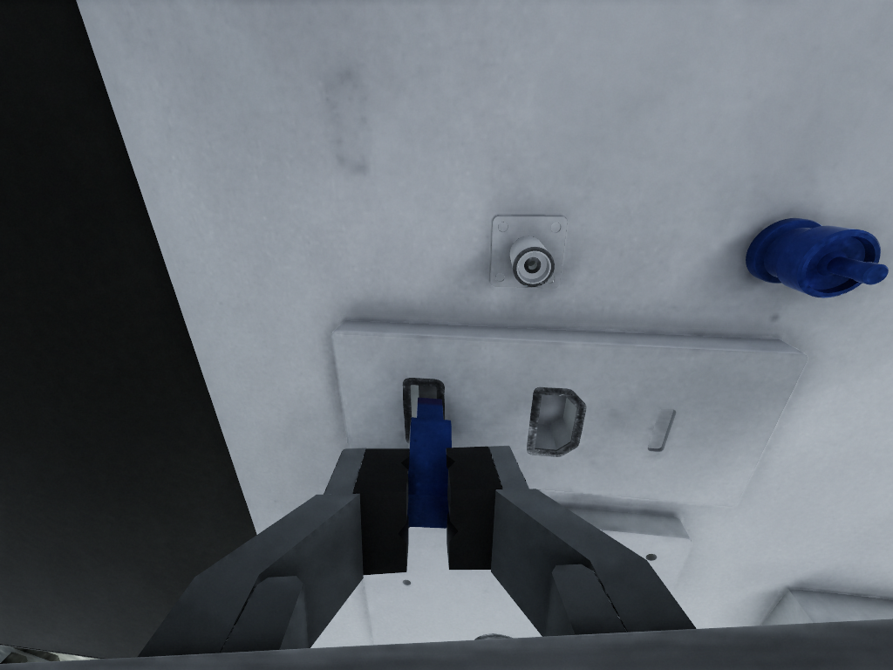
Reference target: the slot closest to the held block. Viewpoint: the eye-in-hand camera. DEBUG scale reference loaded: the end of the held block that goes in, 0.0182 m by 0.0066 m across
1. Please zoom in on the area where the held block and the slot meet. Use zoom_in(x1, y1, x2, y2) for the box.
zoom_in(320, 340, 540, 560)
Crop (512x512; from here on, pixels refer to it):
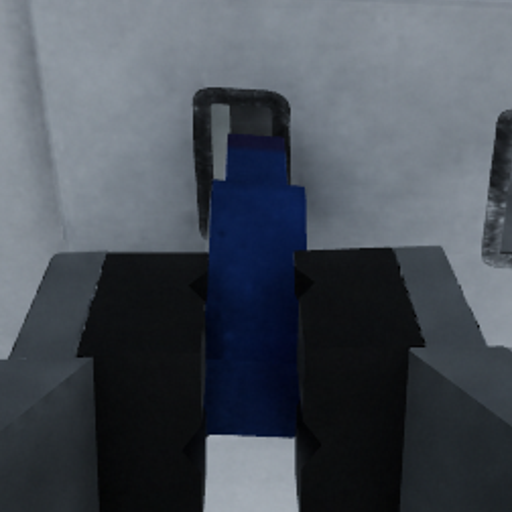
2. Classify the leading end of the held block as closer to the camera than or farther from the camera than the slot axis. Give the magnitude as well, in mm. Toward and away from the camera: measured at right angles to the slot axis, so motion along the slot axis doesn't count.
1 mm closer
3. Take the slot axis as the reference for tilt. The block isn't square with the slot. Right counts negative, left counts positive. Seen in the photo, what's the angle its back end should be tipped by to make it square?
10°
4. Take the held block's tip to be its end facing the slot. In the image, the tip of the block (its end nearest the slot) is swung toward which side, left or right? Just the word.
left
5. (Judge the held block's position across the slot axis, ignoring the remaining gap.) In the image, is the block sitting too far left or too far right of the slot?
Right
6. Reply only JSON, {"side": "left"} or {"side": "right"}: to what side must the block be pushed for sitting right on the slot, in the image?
{"side": "left"}
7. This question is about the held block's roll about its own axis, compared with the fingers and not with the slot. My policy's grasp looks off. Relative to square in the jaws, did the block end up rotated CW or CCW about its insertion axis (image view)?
CW
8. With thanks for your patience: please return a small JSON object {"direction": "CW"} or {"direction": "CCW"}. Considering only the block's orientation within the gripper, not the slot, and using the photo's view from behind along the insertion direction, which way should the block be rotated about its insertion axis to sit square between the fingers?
{"direction": "CCW"}
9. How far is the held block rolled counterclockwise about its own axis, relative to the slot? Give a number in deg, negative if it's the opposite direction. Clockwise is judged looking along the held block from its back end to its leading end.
-8
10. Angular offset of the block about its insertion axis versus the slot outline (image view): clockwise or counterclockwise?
clockwise
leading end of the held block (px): (248, 196)
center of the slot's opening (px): (242, 172)
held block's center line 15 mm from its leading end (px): (249, 296)
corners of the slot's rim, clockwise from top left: (208, 103), (271, 107), (274, 235), (216, 231)
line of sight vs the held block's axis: 41°
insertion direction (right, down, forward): [0.12, -0.41, 0.91]
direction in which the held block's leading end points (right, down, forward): [-0.06, -0.44, 0.90]
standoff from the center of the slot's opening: 5 mm
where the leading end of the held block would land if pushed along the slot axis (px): (254, 171)
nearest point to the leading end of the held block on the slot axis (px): (235, 196)
